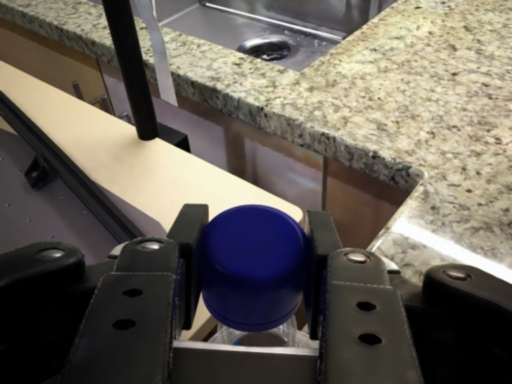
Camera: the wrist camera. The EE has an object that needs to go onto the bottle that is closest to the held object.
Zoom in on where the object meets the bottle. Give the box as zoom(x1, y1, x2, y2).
zoom(110, 154, 340, 384)
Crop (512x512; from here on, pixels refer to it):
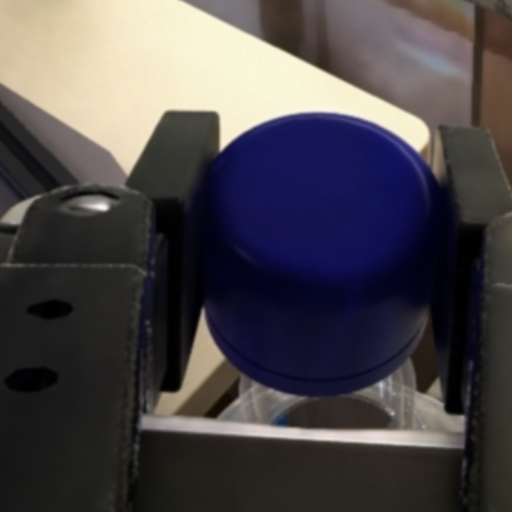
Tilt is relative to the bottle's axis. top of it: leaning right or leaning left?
right
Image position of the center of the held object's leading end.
[316, 297]
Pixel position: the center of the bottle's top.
[326, 383]
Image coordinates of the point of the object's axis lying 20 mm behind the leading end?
[321, 200]
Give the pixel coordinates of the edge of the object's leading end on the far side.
[305, 211]
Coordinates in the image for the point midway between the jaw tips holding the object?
[321, 190]
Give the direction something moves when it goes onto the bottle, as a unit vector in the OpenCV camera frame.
[0.07, 0.73, 0.68]
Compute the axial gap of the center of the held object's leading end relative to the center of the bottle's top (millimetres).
17.2 mm
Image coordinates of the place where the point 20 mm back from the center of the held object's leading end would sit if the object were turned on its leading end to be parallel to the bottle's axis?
[303, 200]
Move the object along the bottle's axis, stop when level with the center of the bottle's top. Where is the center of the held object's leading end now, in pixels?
[324, 368]
